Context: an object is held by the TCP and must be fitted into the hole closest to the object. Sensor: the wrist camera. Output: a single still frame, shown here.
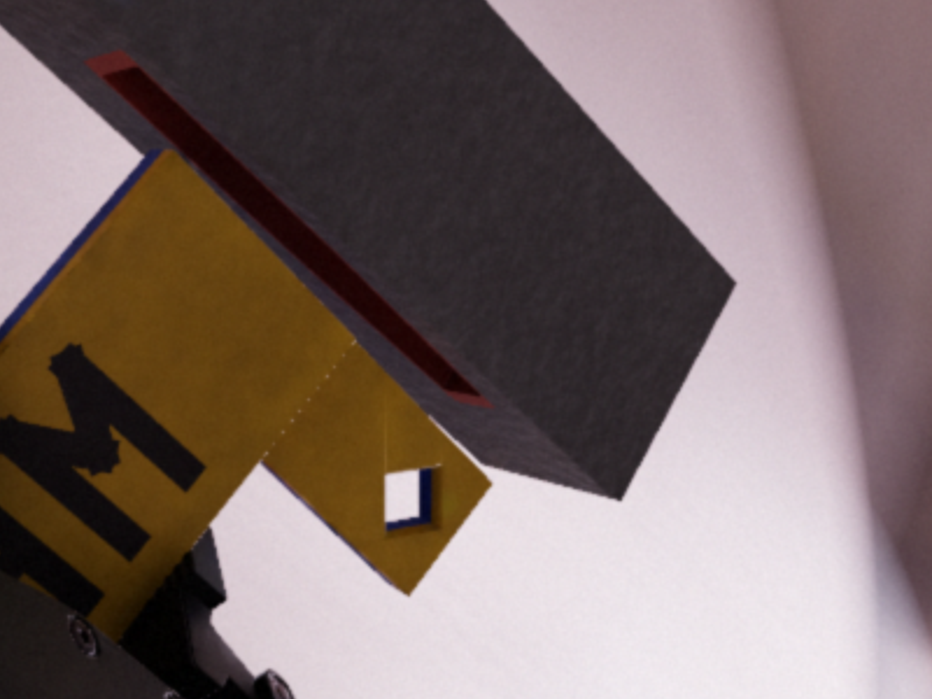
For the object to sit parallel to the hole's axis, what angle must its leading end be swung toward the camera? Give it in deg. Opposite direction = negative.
-3

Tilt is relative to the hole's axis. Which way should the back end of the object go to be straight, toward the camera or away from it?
Toward the camera, by 3°.

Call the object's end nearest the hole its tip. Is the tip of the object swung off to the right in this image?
Yes.

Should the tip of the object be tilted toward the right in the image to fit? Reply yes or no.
no

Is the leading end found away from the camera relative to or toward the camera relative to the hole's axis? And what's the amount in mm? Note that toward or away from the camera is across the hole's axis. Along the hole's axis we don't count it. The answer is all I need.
toward, 3.0 mm

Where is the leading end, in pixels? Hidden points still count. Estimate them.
x=333, y=325

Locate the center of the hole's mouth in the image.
x=303, y=244

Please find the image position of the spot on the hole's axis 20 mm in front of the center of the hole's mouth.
x=240, y=342

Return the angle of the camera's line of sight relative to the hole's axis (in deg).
70 deg

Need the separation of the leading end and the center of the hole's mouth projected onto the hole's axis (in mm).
10.2 mm

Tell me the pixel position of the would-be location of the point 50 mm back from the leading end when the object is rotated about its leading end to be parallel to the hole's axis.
x=163, y=596

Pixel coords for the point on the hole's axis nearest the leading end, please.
x=271, y=293

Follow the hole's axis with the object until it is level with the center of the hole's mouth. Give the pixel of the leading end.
x=365, y=274
